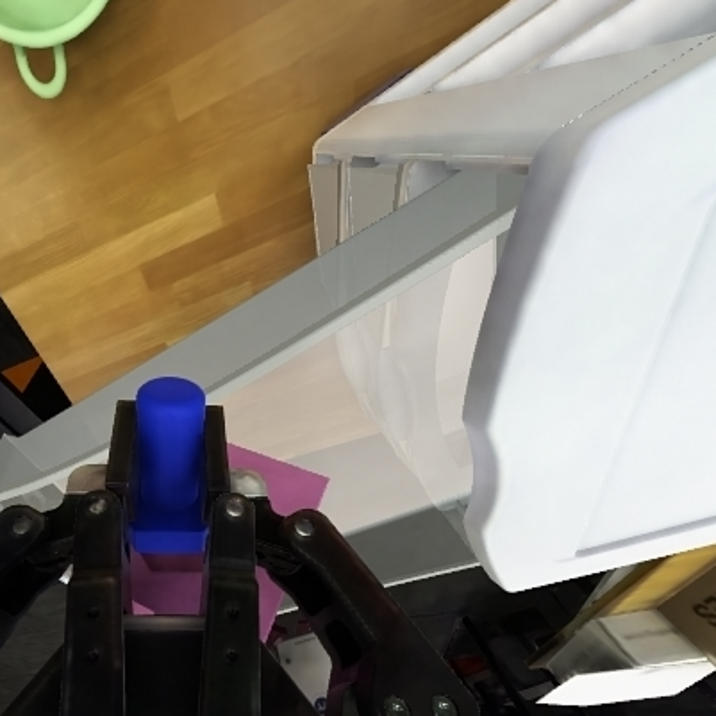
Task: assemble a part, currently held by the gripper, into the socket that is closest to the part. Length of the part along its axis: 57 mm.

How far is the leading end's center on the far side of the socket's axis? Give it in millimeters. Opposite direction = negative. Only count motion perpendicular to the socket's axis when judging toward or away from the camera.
-10.9

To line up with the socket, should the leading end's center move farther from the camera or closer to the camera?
farther
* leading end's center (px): [169, 513]
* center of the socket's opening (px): [178, 535]
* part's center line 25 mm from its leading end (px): [170, 467]
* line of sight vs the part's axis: 44°
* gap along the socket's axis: 28.1 mm
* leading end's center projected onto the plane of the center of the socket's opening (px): [168, 552]
